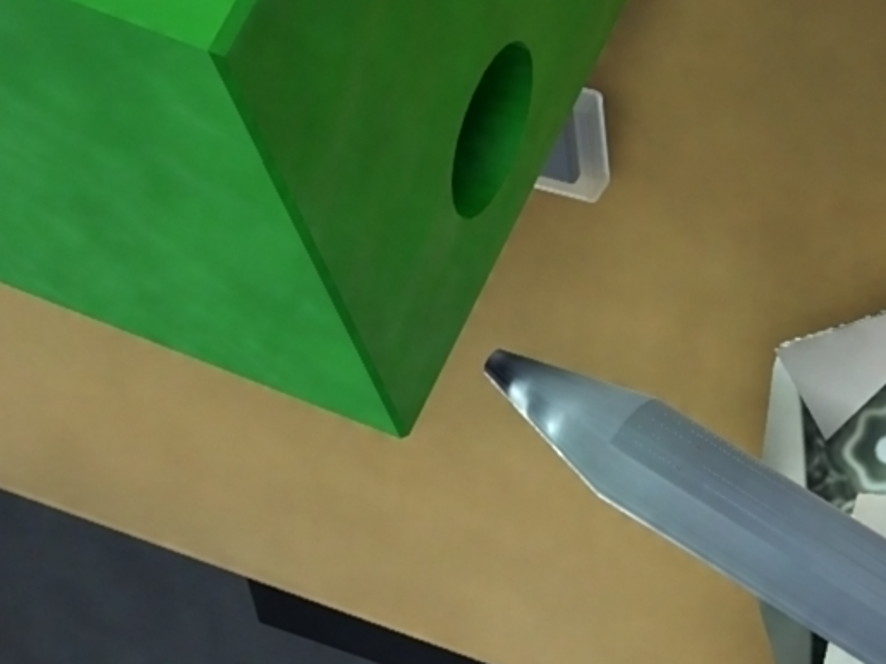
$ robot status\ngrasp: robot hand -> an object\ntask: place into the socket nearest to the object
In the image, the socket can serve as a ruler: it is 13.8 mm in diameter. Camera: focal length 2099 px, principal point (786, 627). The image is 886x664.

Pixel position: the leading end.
(492, 361)
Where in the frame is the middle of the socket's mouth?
(493, 131)
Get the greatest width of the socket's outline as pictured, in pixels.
187 px
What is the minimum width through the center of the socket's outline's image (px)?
61 px
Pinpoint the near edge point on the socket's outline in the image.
(464, 115)
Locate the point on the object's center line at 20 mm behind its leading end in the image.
(728, 507)
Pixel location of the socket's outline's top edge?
(524, 42)
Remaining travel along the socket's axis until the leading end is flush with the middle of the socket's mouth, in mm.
10 mm
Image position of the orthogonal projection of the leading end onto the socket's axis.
(613, 176)
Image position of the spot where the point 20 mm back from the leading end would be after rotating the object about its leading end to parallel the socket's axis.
(760, 464)
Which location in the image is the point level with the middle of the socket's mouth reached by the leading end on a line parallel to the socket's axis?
(364, 312)
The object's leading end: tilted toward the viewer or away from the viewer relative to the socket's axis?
away
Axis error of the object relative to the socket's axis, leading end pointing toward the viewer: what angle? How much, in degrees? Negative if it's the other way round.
-9
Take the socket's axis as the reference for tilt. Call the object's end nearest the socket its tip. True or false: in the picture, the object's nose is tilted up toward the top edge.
True
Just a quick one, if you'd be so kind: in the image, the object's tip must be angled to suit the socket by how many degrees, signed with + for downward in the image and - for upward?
+9°
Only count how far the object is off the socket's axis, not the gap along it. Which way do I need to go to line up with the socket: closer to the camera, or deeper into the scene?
Deeper into the scene.
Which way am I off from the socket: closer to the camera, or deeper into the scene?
Closer to the camera.
